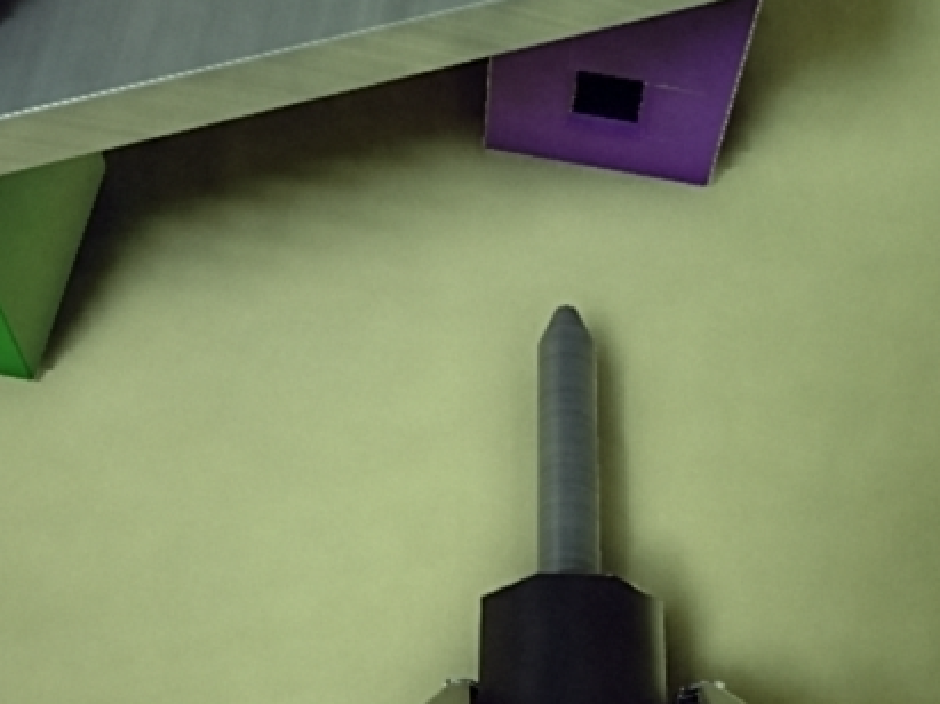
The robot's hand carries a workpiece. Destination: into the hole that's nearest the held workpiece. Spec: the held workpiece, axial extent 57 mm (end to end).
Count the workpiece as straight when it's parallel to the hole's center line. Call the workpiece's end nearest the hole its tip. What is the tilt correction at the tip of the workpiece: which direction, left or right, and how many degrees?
Right, 10°
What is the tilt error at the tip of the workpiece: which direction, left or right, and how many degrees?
Left, 10°
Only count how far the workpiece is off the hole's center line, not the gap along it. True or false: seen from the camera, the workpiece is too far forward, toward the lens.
False
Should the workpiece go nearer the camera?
Yes
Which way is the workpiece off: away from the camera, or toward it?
away
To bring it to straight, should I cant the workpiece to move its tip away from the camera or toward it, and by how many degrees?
Tip toward the camera, 6°
